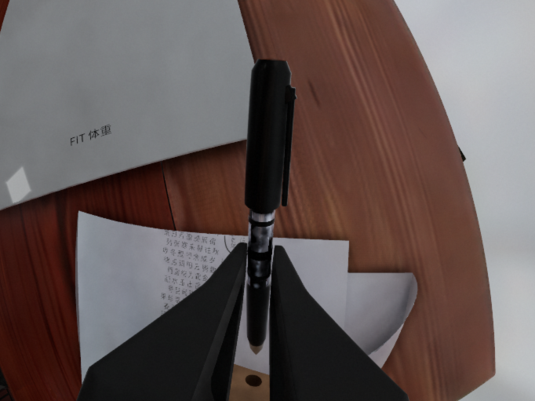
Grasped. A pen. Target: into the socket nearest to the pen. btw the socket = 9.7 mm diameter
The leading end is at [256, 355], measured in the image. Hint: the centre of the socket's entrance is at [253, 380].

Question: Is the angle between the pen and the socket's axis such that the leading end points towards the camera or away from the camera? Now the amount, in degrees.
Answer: Away, 16.9°

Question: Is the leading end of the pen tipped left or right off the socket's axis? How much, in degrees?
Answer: Right, 6.6°

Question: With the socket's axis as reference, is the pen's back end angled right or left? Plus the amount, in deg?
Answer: Left, 6.6°
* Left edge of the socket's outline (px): [245, 378]
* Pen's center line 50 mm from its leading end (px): [257, 294]
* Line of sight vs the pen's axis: 31.4°
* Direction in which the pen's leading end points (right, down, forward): [-0.09, 0.91, 0.41]
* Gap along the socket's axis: 22.1 mm
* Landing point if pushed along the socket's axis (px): [249, 380]
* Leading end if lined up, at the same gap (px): [260, 355]
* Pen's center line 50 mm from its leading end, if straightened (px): [276, 278]
